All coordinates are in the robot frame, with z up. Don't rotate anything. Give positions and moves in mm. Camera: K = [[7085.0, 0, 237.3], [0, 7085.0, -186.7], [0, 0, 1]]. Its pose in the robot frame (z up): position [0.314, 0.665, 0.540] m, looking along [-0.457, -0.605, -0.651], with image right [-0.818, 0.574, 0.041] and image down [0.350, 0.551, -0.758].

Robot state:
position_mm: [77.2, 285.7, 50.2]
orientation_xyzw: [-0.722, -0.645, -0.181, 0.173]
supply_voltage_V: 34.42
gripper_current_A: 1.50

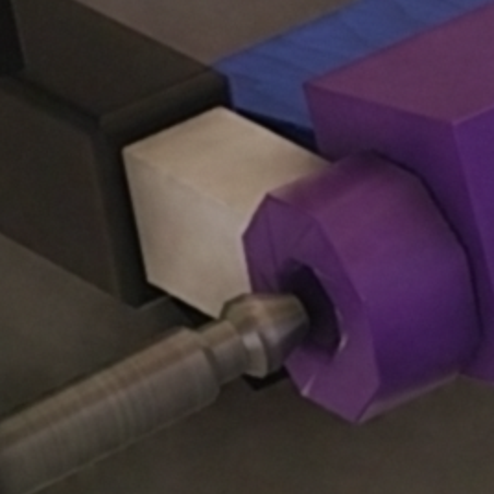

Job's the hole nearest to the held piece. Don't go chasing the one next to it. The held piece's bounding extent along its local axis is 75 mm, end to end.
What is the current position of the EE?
[77.2, 285.7, 50.2]
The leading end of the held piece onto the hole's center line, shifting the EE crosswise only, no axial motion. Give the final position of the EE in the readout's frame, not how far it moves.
[77.2, 285.8, 50.1]
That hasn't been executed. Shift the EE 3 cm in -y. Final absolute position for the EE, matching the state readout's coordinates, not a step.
[77.2, 255.7, 50.2]
